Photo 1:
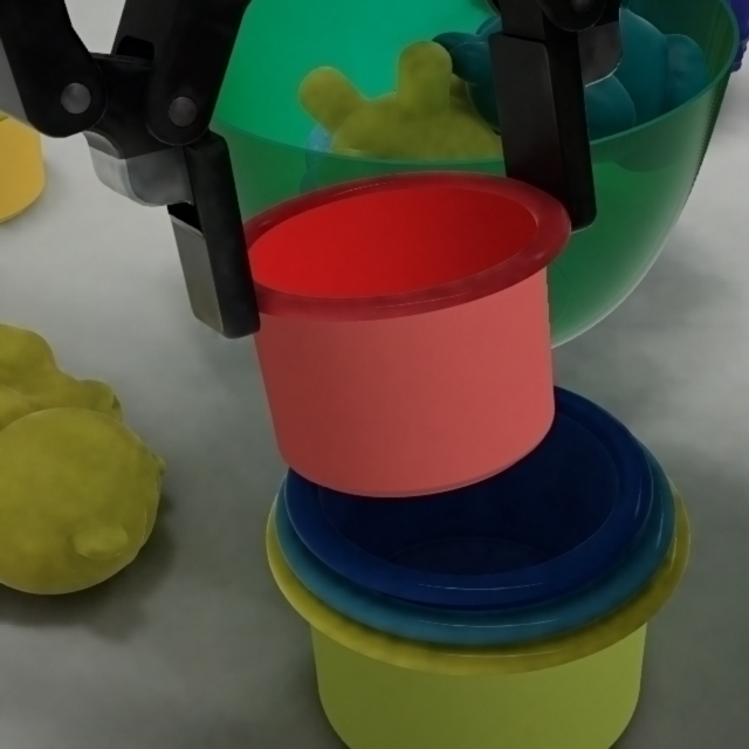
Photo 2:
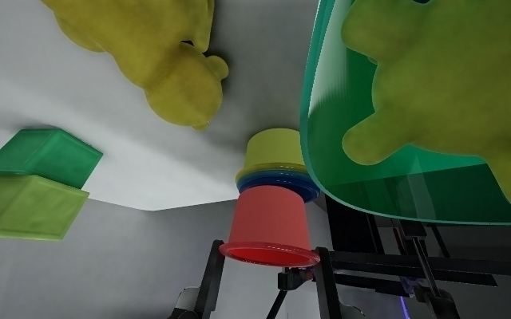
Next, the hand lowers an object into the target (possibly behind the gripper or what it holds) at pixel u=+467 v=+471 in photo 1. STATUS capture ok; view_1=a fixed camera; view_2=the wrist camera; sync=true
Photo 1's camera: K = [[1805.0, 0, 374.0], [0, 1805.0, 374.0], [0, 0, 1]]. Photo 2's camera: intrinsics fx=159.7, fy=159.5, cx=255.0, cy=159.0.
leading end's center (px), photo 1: (416, 433)
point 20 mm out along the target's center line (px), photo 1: (466, 390)
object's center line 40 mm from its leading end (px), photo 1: (391, 250)
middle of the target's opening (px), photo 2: (277, 196)
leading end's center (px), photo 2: (270, 200)
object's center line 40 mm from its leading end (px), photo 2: (268, 252)
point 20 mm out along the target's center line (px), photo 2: (277, 219)
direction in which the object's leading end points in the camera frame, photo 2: [0.10, -0.76, 0.64]
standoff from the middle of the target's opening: 7 mm
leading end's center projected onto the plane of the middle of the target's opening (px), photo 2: (270, 193)
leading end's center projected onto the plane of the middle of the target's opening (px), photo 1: (417, 459)

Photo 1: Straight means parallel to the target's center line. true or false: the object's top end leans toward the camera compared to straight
false

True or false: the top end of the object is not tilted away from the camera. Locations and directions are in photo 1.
False

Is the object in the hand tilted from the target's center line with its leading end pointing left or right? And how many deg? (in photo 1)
right, 5.5 degrees

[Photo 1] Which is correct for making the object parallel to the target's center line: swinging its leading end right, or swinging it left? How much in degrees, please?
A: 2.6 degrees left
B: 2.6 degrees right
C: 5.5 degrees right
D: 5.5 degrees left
D

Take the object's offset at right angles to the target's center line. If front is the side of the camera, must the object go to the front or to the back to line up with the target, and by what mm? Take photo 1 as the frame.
To the front, 4 mm.

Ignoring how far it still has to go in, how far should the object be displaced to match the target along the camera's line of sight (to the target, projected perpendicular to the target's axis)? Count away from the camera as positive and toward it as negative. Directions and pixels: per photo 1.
-4 mm

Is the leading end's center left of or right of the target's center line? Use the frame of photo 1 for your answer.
left

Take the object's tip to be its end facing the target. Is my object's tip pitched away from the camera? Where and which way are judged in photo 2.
Yes.

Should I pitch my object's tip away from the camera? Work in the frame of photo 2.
No.
